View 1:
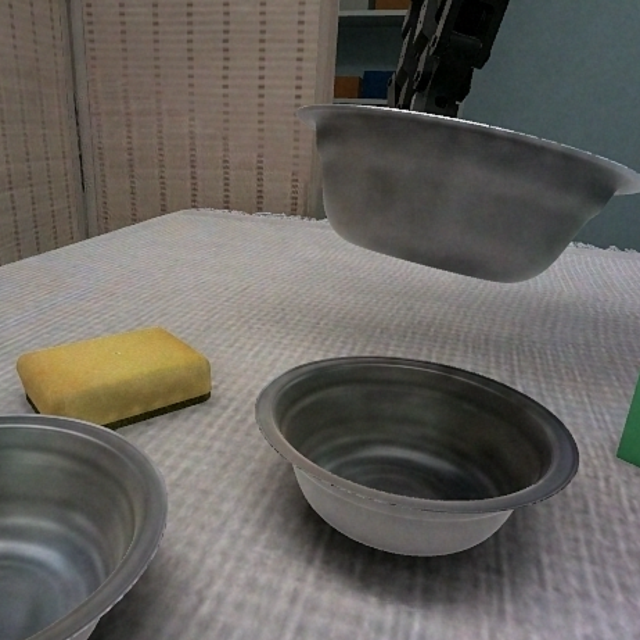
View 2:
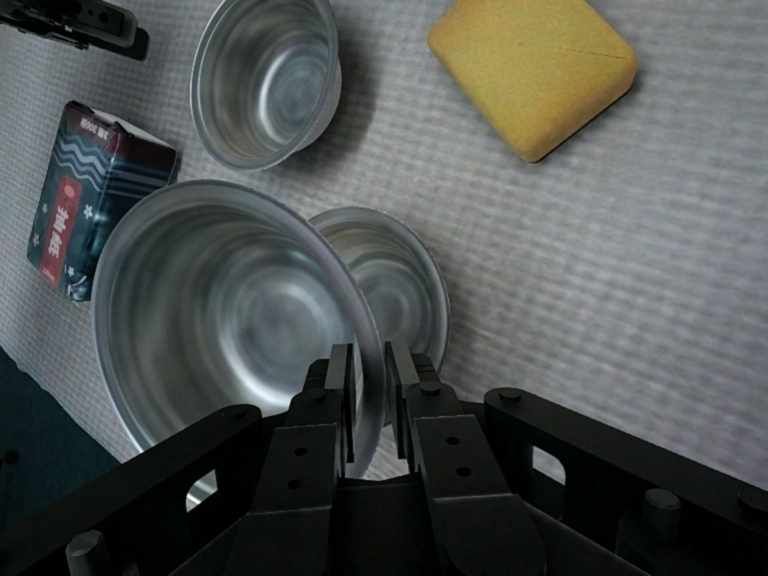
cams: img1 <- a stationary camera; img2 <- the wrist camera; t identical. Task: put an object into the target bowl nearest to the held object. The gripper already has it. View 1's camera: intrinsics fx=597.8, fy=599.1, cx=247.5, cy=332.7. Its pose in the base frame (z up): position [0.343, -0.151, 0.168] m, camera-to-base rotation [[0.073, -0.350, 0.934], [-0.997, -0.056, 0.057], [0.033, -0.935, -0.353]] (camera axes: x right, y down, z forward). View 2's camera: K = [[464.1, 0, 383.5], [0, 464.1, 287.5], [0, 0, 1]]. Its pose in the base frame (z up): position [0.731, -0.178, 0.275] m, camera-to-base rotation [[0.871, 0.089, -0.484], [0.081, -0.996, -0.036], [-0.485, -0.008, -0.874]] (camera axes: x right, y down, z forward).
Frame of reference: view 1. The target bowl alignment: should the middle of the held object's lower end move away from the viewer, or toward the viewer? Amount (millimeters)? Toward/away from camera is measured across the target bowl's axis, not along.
toward, 12 mm
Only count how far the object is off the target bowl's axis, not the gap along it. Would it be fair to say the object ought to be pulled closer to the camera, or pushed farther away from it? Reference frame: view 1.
pulled
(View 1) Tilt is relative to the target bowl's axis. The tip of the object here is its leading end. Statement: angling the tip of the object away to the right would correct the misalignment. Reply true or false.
true
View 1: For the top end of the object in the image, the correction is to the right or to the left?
left
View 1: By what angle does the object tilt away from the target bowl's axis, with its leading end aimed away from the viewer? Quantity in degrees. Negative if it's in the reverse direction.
-10
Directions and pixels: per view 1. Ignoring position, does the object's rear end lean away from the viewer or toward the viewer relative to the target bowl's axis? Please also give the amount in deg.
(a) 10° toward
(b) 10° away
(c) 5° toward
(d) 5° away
b
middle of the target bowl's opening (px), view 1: (407,416)
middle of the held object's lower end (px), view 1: (424,262)
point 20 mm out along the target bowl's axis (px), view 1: (413,374)
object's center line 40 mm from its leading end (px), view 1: (454,165)
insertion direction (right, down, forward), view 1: [-0.03, 0.94, 0.35]
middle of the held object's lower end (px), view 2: (286,329)
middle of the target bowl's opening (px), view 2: (344,318)
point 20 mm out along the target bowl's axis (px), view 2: (324,319)
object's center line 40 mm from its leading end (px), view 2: (228,359)
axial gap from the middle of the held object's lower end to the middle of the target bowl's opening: 65 mm
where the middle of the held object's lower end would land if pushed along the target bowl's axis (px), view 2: (361,321)
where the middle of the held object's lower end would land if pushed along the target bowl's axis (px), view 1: (405,403)
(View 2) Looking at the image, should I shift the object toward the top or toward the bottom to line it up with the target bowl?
Shift it toward the top of the image.
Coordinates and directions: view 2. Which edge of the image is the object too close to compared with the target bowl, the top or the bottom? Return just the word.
bottom
